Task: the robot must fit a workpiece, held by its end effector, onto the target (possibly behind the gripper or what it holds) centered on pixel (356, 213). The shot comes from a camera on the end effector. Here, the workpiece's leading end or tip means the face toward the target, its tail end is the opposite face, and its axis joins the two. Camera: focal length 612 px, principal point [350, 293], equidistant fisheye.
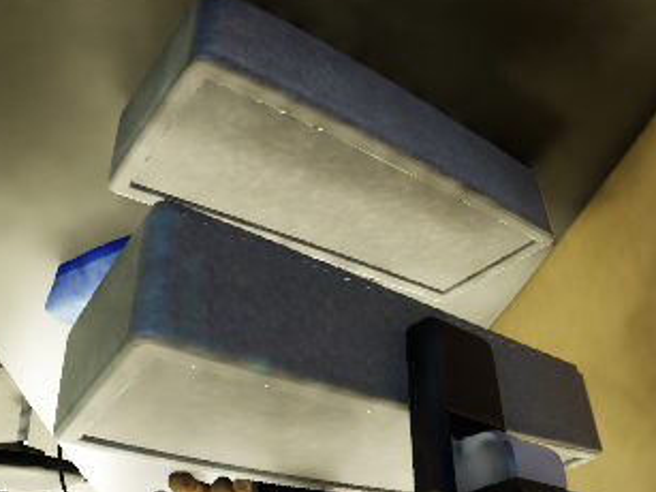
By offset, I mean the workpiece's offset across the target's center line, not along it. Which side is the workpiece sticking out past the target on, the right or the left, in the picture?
left
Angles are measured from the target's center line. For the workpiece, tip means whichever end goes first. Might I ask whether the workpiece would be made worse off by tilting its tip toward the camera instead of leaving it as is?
No
